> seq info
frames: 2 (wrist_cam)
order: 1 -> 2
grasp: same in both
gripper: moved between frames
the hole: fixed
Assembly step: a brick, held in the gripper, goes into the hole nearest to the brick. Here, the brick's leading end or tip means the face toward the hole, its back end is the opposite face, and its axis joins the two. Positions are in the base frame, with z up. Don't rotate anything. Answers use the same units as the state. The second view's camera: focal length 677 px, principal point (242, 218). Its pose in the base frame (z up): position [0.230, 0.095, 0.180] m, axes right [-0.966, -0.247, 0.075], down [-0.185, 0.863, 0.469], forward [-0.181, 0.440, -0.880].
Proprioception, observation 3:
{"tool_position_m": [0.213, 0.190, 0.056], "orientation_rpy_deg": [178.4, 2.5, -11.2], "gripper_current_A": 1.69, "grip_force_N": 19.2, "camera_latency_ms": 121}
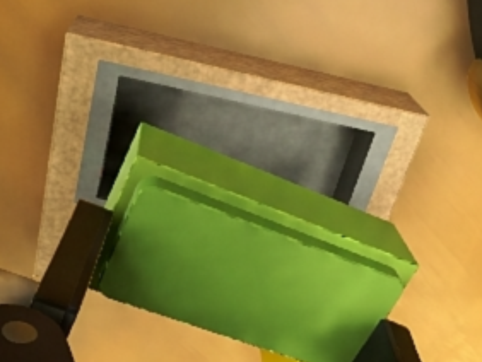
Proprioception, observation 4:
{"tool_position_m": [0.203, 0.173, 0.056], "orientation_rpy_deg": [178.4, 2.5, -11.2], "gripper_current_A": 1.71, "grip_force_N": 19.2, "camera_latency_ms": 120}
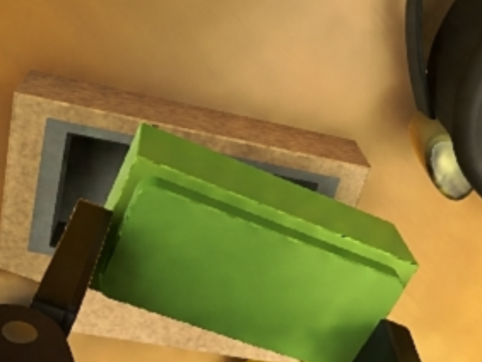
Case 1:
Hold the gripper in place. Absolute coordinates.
[0.203, 0.173, 0.056]
